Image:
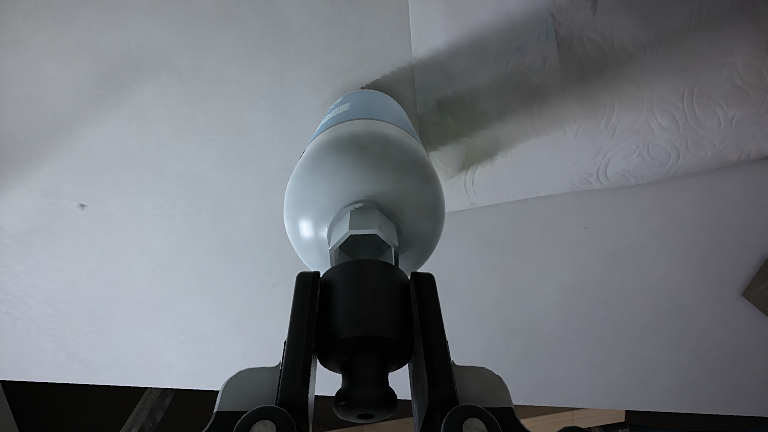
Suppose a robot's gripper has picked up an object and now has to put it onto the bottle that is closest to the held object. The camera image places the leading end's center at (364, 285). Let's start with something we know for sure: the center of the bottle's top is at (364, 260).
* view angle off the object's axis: 56.3°
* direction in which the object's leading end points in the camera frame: [-0.04, -0.73, 0.68]
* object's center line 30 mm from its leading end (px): (365, 387)
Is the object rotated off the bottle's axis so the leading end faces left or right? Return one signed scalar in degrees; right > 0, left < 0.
-1.2
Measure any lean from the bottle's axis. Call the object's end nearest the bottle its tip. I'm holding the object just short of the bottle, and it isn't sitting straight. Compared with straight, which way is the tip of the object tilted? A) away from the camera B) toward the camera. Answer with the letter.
B
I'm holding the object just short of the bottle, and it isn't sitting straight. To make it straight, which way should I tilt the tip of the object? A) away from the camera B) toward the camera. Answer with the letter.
A
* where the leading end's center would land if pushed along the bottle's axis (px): (364, 274)
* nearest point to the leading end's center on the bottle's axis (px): (364, 271)
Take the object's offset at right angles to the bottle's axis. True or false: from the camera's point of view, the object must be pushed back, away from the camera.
False
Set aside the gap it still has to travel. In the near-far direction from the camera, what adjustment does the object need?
Move it nearer the camera.
